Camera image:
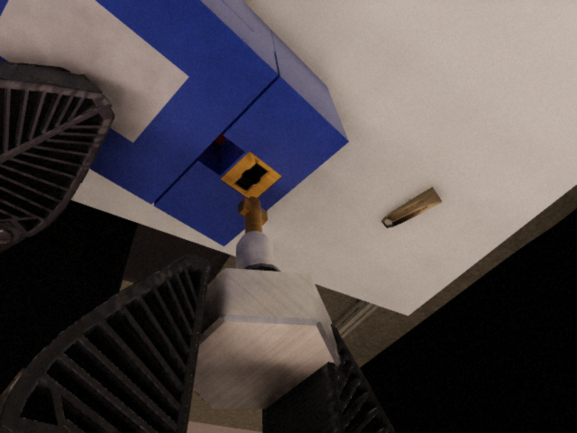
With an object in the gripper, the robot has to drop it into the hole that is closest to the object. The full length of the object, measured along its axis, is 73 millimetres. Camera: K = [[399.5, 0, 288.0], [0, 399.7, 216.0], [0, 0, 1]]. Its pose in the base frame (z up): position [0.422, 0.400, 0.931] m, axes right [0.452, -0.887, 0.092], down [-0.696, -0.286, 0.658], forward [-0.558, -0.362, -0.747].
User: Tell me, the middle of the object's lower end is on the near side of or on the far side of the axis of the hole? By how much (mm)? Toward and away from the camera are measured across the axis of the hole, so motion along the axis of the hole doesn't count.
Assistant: far side, 1 mm
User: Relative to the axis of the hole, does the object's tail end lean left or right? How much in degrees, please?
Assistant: 0 degrees
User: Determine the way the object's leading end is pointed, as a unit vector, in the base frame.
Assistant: [-0.08, -0.04, -1.00]
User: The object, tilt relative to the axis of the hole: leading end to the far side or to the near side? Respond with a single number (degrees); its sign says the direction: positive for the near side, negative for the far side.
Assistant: -5
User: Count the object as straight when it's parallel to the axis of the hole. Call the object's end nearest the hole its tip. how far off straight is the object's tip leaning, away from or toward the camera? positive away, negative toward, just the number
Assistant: +5°
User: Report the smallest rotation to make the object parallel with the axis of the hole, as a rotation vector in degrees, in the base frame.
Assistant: [2, -5, 0]
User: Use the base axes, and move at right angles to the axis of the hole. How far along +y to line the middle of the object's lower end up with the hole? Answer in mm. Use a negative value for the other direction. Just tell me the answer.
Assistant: 0
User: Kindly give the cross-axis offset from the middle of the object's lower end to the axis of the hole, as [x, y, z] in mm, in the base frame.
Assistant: [0.5, 0.3, 0.0]
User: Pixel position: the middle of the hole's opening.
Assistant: (251, 177)
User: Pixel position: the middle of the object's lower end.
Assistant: (252, 199)
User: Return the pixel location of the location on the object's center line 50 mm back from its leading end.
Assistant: (256, 297)
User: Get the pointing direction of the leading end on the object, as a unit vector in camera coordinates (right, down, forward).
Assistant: [-0.10, -0.59, 0.80]
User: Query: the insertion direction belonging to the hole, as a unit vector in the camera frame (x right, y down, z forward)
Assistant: [-0.09, -0.66, 0.75]
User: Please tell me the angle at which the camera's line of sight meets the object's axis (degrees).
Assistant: 34 degrees
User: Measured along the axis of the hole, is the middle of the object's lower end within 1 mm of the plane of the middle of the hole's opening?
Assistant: no
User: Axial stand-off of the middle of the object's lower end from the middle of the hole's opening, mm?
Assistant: 13 mm
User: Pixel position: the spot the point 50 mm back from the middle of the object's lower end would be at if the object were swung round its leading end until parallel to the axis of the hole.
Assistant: (256, 307)
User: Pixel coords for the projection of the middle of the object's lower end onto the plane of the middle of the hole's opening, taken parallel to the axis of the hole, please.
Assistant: (251, 178)
